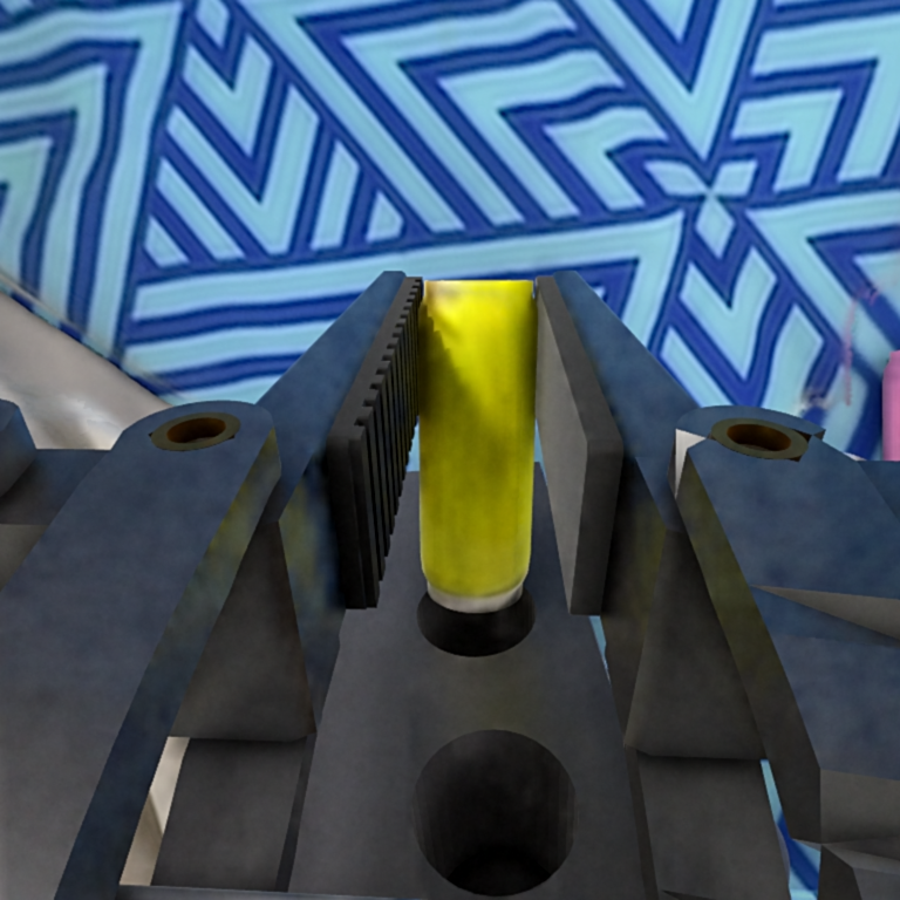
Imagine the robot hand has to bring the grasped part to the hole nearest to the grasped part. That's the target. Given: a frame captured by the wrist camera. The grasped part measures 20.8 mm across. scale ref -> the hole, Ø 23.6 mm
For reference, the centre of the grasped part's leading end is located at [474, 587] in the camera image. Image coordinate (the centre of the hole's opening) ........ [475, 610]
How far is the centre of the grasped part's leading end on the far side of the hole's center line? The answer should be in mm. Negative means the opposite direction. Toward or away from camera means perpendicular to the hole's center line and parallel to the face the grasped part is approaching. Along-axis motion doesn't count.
0.3
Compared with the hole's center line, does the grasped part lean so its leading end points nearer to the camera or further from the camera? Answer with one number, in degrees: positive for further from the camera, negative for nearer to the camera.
-13
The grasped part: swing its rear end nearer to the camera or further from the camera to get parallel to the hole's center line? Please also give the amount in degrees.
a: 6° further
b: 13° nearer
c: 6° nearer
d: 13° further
b
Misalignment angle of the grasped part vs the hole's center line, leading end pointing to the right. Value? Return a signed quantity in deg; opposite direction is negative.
-4
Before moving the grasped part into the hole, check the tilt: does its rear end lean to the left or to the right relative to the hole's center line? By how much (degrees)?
4° right
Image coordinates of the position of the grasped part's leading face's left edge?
[427, 587]
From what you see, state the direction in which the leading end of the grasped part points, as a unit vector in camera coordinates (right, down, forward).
[0.00, 0.96, 0.27]
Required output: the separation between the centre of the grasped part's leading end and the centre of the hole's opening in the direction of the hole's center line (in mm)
5.6
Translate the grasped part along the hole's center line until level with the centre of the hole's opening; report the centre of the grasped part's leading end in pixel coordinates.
[476, 609]
